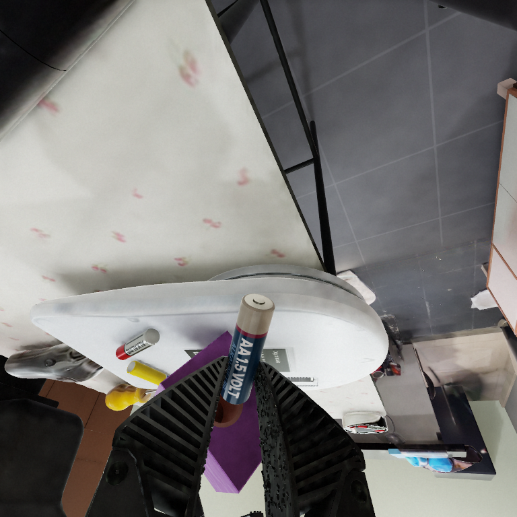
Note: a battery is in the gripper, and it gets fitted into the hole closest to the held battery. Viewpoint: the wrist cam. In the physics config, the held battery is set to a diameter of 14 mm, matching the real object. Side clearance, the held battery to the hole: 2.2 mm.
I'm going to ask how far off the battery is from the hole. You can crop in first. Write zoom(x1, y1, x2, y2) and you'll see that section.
zoom(170, 290, 330, 450)
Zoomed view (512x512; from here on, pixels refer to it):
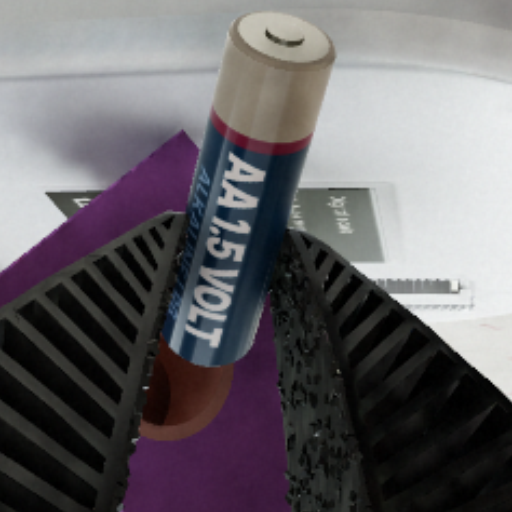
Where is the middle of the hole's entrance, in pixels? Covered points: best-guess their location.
(168, 360)
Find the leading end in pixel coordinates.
(206, 328)
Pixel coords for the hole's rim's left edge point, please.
(112, 355)
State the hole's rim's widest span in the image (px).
127 px
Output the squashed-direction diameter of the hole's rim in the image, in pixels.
110 px
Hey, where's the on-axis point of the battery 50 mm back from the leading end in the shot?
(285, 31)
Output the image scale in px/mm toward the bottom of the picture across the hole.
6.9
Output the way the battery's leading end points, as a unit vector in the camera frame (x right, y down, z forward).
[-0.23, 0.92, 0.33]
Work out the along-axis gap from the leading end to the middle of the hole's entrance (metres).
0.0200 m
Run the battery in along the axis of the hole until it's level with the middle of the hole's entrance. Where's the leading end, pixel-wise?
(167, 358)
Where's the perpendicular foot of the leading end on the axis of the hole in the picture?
(207, 330)
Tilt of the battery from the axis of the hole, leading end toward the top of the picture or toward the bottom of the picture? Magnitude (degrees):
Down, 29°
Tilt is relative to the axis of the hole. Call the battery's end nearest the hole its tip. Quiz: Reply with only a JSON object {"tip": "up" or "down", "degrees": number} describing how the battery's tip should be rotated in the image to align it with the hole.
{"tip": "up", "degrees": 29}
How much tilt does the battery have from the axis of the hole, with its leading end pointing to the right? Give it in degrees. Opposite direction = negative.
6
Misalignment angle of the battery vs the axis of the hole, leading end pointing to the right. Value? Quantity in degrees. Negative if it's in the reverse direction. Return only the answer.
6
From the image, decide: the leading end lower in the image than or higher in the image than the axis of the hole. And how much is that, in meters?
Higher, 0.0002 m
